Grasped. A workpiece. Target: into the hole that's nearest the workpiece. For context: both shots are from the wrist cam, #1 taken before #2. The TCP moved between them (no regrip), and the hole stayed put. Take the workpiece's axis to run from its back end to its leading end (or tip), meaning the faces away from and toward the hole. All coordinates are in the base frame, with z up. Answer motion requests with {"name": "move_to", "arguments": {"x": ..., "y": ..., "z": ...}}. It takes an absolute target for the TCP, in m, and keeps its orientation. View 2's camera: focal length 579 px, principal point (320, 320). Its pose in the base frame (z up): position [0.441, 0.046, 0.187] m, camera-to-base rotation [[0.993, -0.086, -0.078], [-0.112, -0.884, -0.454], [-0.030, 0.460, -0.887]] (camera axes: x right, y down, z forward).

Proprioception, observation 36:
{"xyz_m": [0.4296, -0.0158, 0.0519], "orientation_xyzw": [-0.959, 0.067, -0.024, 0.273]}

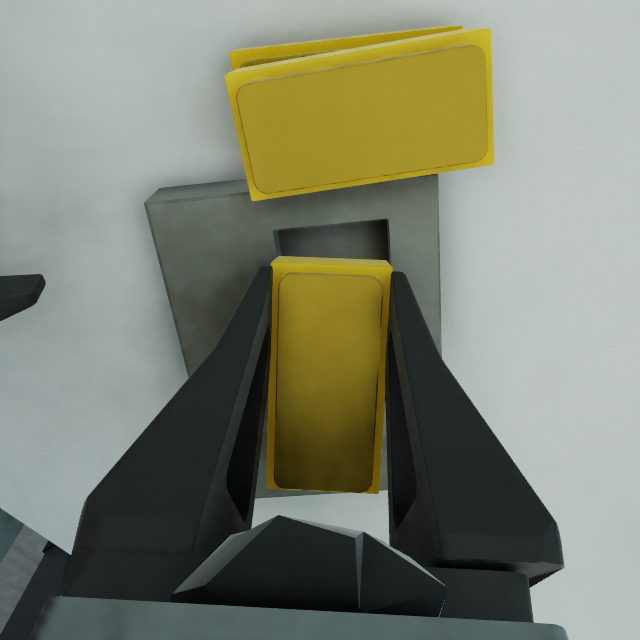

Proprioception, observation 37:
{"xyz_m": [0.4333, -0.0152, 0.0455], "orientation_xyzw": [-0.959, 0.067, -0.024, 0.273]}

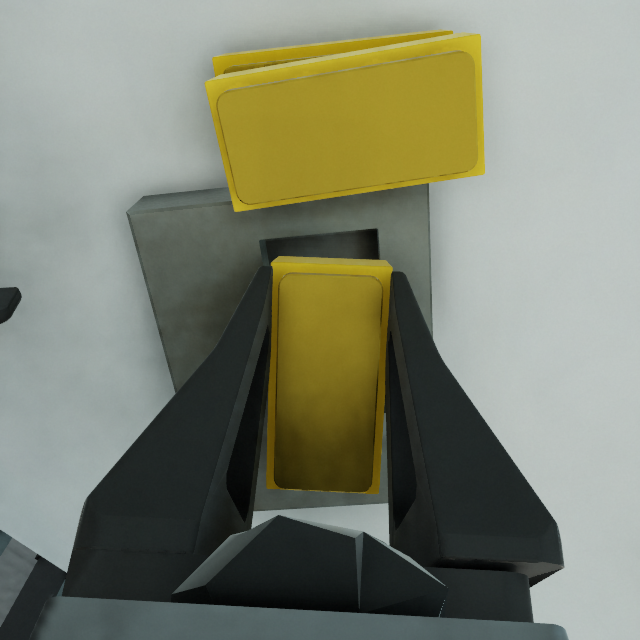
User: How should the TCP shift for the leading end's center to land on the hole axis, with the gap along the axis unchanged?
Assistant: {"name": "move_to", "arguments": {"x": 0.4335, "y": -0.0152, "z": 0.0455}}
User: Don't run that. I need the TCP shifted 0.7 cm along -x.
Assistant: {"name": "move_to", "arguments": {"x": 0.4263, "y": -0.0152, "z": 0.0455}}
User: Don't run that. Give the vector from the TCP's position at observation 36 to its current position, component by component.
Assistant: [0.0037, 0.0006, -0.0064]
